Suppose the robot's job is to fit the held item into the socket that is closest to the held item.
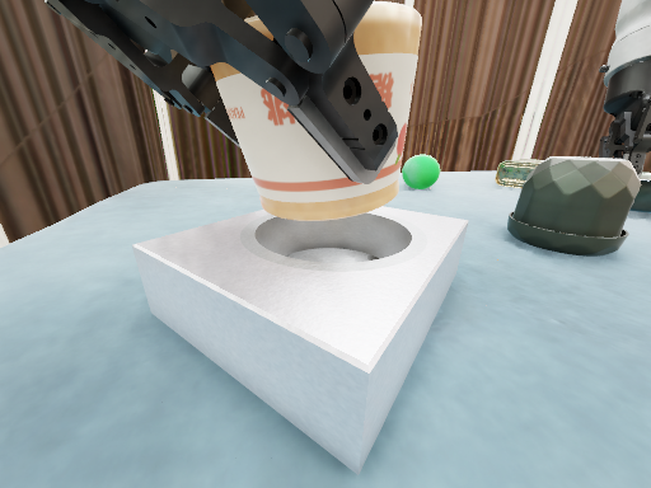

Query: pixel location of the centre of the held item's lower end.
[329, 193]
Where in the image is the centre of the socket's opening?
[333, 229]
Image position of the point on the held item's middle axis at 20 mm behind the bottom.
[324, 155]
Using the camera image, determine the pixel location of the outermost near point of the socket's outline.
[333, 262]
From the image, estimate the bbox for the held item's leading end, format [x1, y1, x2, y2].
[261, 174, 398, 221]
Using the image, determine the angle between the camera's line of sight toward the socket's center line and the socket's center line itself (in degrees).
71°
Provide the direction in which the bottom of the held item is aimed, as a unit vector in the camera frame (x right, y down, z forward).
[0.11, 0.87, 0.48]
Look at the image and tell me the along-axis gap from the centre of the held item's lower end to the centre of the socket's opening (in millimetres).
18.9 mm
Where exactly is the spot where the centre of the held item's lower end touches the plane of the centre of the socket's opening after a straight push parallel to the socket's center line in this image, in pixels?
[328, 226]
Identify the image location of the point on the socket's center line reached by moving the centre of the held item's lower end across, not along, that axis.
[333, 195]
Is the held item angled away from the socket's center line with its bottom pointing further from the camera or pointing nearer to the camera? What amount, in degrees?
Further, 7°
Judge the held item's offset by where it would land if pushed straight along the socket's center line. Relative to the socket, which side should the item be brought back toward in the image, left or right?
Right
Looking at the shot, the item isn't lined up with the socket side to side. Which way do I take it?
Right
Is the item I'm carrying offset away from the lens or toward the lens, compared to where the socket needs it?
It's offset away from the lens.
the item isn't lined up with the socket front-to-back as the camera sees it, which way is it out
back, away from the camera
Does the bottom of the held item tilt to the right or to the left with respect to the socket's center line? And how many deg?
Right, 7°
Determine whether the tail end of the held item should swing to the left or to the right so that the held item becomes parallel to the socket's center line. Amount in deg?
Right, 7°
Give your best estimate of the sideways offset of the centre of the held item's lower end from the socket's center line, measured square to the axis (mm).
5.7 mm
